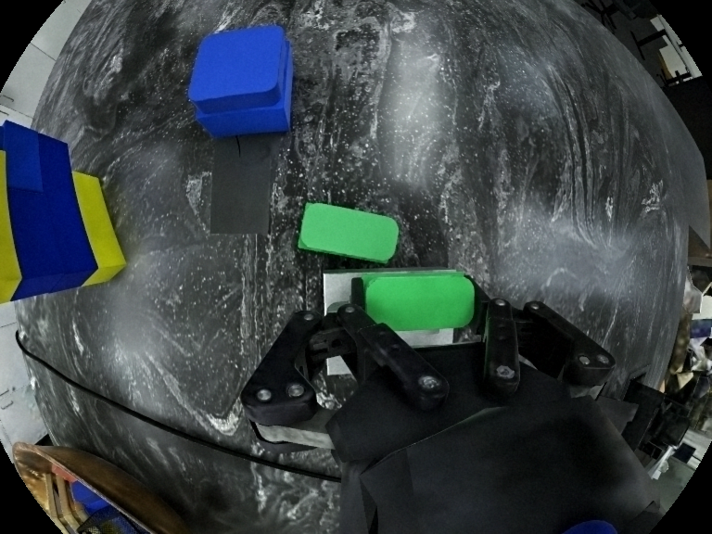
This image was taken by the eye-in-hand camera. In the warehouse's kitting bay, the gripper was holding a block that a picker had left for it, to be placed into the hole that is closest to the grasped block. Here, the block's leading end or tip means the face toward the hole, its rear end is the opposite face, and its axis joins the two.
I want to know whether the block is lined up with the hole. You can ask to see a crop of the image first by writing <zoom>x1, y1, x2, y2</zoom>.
<zoom>320, 210, 490, 380</zoom>
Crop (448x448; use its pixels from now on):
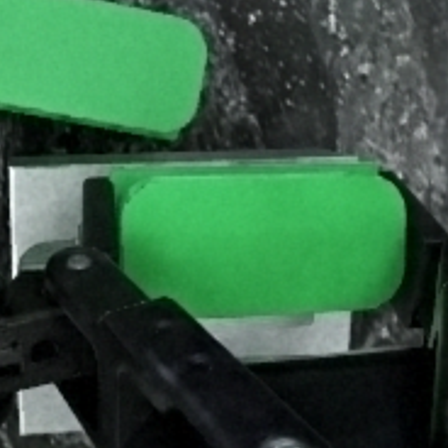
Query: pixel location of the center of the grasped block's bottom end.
(235, 227)
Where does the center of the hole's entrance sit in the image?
(204, 277)
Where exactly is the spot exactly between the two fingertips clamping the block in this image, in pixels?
(238, 201)
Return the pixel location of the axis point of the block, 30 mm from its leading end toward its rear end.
(260, 242)
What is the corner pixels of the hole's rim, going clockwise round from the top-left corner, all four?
(81, 220), (319, 209), (313, 325), (83, 345)
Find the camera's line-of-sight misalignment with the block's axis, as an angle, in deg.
12 deg
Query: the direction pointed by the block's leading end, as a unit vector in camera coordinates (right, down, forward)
[0.02, 0.00, 1.00]
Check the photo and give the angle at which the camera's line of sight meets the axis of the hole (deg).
22 deg
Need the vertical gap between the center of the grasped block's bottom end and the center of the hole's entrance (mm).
7.3 mm
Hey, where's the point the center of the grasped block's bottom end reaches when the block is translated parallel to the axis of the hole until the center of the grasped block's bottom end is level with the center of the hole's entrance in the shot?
(226, 222)
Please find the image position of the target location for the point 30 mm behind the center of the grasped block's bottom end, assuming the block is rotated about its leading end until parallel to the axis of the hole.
(280, 253)
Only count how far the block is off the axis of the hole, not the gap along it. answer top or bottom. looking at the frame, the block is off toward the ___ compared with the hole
top
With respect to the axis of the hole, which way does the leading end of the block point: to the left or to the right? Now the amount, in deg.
right, 8 deg
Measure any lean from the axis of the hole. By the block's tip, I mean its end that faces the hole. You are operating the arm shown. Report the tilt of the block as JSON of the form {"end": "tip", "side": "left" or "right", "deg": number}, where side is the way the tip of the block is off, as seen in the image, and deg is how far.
{"end": "tip", "side": "right", "deg": 8}
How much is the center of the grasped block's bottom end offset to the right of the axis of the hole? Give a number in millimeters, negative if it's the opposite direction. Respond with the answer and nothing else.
5.6
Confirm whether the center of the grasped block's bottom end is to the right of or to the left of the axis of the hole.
right
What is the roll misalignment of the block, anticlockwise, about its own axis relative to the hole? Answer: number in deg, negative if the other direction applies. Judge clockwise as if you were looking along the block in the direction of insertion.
0
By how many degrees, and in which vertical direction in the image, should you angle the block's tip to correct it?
5° up
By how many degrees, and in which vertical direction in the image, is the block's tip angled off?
5° down
